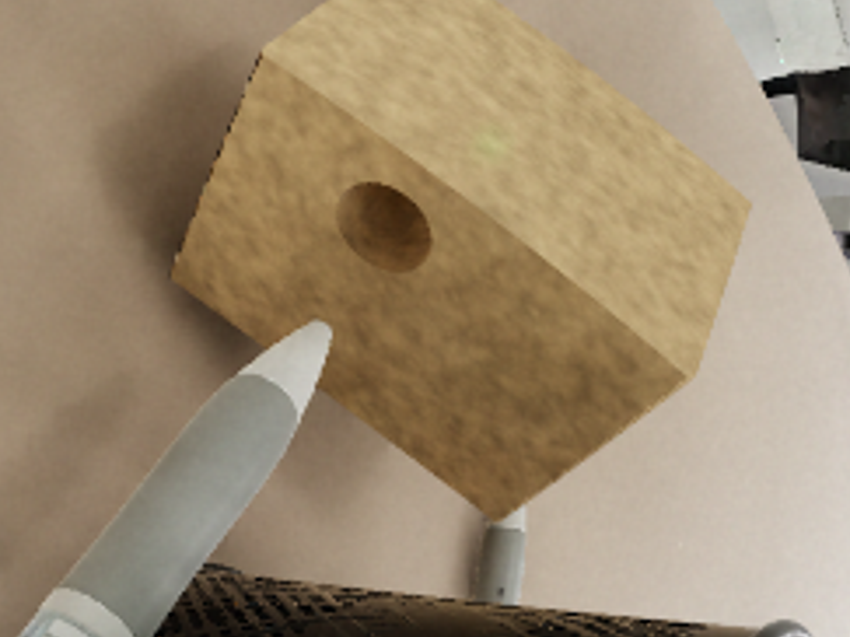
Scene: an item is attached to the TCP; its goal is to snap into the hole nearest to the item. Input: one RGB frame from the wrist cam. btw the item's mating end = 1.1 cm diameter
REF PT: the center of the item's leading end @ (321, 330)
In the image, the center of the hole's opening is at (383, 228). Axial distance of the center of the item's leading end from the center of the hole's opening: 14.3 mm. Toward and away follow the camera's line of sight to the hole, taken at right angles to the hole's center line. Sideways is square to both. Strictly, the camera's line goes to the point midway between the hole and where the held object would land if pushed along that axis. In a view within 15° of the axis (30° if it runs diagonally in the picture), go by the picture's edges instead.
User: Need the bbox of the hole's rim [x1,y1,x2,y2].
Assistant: [336, 182, 432, 272]
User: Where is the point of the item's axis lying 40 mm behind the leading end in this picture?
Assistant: (150, 550)
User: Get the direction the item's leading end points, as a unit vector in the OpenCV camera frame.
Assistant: [0.46, -0.67, 0.59]
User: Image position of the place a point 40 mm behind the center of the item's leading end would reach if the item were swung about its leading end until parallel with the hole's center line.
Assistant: (140, 559)
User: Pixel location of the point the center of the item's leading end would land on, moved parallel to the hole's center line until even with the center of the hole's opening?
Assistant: (371, 268)
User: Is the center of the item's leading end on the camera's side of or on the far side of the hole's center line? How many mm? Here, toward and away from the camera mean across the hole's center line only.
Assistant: far side, 7.5 mm
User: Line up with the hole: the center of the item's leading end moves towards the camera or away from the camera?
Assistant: towards
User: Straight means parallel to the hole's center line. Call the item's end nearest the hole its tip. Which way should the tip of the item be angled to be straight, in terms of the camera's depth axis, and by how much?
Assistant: Toward the camera, 5°
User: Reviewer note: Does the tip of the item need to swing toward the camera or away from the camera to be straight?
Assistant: The tip needs to swing 5° toward the camera.
